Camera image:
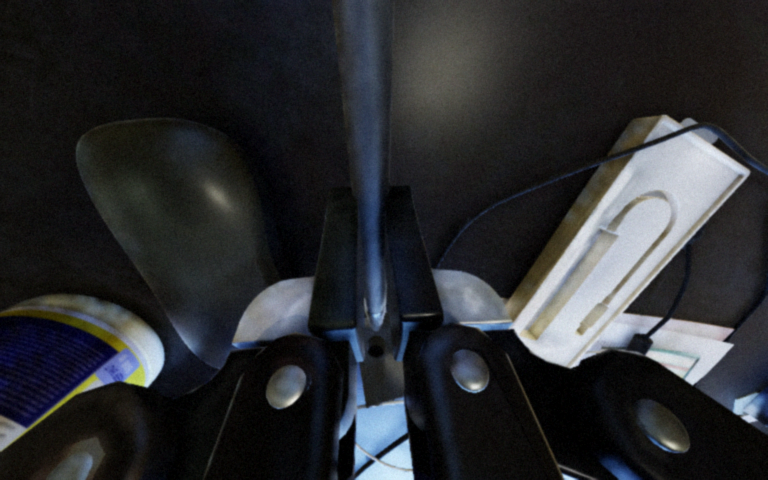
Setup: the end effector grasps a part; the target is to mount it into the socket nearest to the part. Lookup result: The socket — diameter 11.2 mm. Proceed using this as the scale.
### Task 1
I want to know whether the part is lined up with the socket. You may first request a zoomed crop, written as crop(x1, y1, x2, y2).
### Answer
crop(330, 290, 430, 390)
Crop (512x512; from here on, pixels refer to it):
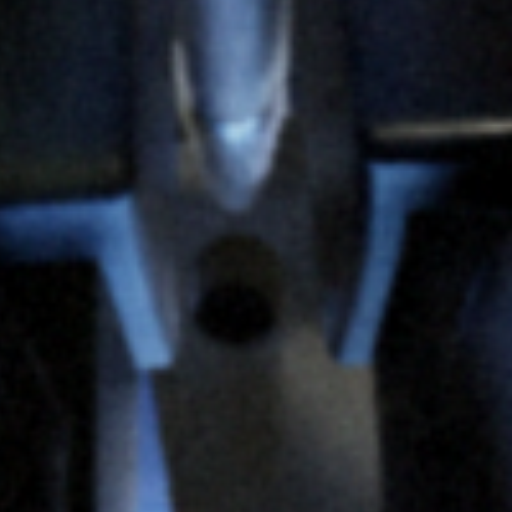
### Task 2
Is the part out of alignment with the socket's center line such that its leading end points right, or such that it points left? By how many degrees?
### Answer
right, 1.6°
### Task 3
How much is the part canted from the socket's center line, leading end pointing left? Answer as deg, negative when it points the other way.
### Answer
-1.6
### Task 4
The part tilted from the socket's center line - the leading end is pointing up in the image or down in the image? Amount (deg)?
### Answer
down, 11.9°
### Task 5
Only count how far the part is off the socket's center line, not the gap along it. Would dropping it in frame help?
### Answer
Yes
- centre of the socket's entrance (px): (236, 287)
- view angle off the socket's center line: 8.7°
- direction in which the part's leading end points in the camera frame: [-0.01, 0.72, 0.69]
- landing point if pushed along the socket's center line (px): (233, 241)
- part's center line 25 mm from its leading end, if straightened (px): (237, 111)
